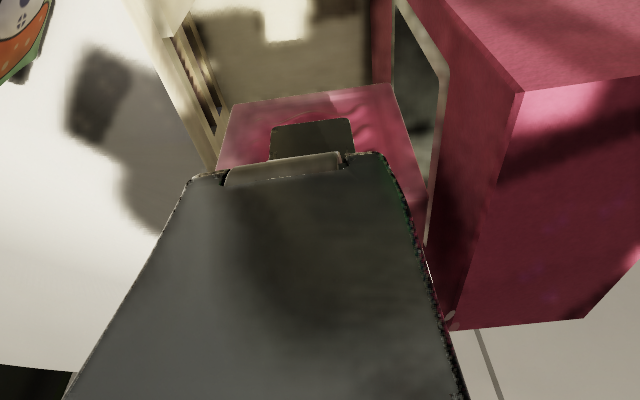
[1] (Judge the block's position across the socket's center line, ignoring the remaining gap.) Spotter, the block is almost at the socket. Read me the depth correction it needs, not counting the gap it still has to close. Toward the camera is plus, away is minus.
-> -11 mm

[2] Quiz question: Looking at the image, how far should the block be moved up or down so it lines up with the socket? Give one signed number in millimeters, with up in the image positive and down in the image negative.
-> +26 mm

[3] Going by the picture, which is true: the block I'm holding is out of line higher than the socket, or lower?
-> lower
